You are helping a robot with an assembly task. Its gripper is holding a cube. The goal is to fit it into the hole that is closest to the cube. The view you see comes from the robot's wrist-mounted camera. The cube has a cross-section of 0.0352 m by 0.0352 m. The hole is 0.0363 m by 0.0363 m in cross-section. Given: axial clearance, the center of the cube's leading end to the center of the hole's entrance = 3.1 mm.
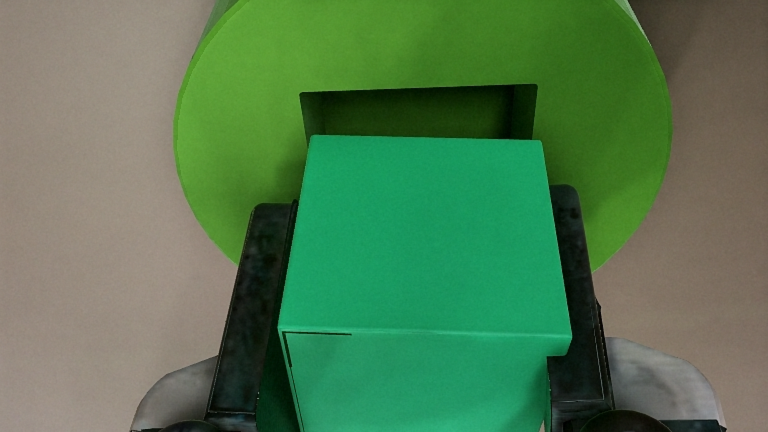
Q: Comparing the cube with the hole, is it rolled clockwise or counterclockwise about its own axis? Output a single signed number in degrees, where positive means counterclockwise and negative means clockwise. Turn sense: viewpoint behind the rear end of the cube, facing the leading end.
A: -3

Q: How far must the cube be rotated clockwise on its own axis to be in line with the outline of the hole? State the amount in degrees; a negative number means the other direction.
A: -3

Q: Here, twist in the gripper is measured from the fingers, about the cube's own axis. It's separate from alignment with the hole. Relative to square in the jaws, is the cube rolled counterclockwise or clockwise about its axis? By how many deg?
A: clockwise, 9°

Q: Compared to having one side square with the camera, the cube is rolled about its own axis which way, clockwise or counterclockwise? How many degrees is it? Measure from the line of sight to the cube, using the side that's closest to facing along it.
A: clockwise, 1°

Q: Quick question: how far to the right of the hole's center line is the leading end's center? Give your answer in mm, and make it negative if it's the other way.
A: 0.2

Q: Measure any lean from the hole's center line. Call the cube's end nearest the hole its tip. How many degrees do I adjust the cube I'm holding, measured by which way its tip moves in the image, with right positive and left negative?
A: -2°

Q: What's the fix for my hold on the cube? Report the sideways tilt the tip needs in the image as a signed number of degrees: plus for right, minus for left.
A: -2°

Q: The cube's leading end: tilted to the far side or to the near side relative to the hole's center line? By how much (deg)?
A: near side, 5°

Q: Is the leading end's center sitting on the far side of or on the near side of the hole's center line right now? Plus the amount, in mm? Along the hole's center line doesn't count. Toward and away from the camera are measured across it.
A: far side, 5.0 mm

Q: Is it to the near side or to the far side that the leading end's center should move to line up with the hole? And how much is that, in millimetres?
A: near side, 5.0 mm

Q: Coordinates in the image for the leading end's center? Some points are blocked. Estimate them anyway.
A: [421, 213]

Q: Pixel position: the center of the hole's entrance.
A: [419, 179]

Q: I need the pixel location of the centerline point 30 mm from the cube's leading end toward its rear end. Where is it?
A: [419, 369]

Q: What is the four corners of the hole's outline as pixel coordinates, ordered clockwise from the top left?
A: [298, 92], [538, 83], [519, 252], [324, 256]

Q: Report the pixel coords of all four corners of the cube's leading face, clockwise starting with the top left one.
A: [310, 133], [542, 138], [512, 279], [326, 273]

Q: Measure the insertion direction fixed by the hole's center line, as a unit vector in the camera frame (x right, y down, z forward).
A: [0.02, -0.68, 0.73]

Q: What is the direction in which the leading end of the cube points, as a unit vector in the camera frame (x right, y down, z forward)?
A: [0.05, -0.74, 0.67]

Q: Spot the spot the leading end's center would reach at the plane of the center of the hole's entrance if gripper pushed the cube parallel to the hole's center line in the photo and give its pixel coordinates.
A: [421, 201]
